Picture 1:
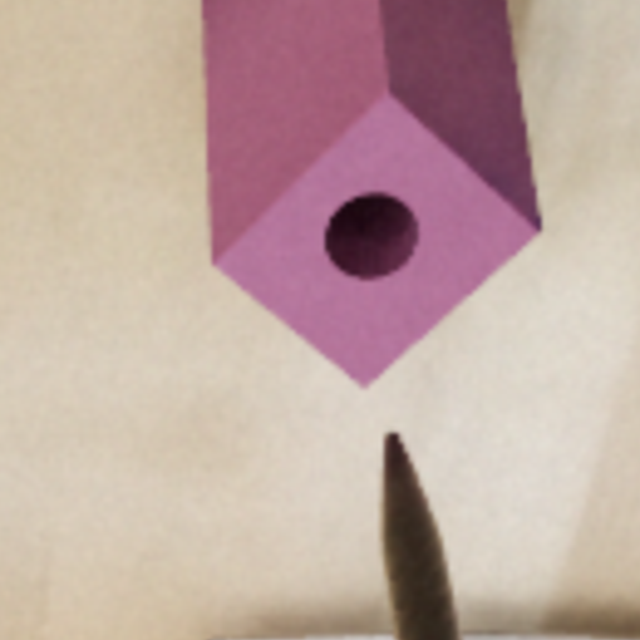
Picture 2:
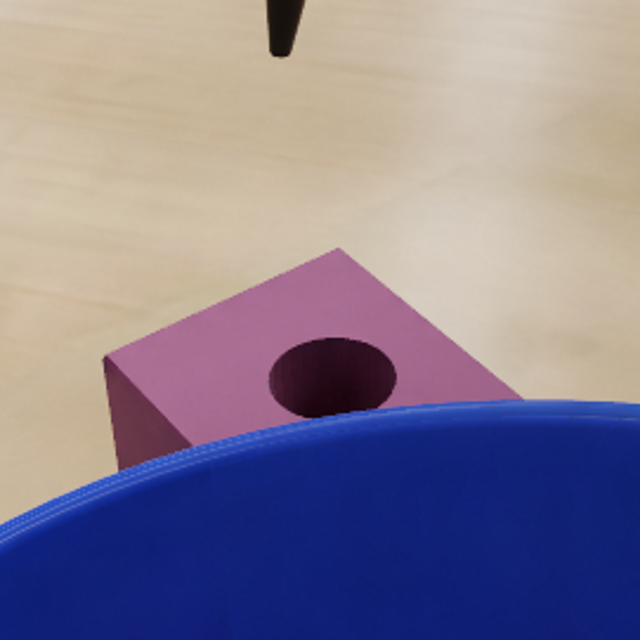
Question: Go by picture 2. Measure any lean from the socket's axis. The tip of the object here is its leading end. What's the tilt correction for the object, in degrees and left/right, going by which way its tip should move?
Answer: 6.9° right

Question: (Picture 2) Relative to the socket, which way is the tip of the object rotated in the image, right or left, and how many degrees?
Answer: Left, 6.9 degrees

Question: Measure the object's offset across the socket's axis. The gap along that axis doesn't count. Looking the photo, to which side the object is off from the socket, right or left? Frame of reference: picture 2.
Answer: Left
